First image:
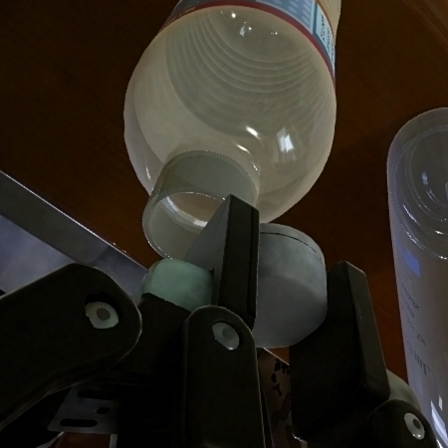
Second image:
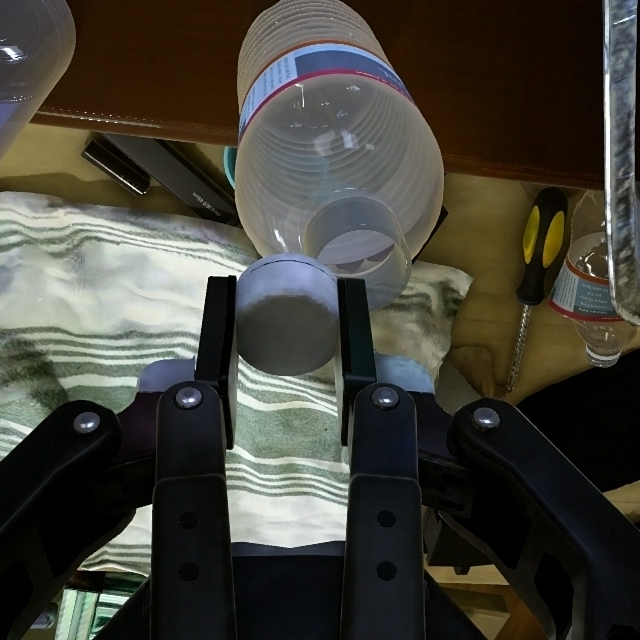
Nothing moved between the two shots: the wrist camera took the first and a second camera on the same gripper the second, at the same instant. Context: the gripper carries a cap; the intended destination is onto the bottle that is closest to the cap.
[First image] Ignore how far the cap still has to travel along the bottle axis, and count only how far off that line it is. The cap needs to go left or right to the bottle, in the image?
Left
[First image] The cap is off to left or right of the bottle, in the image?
Right
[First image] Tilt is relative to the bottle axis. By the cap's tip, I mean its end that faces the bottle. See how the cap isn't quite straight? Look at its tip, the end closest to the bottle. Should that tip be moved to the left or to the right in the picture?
Right
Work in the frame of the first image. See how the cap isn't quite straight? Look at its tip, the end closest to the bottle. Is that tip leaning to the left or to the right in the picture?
Left
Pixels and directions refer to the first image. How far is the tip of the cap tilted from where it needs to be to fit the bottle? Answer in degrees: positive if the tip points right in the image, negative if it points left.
-4.0°
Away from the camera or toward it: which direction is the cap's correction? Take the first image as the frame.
Toward the camera.
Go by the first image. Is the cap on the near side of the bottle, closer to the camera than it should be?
No
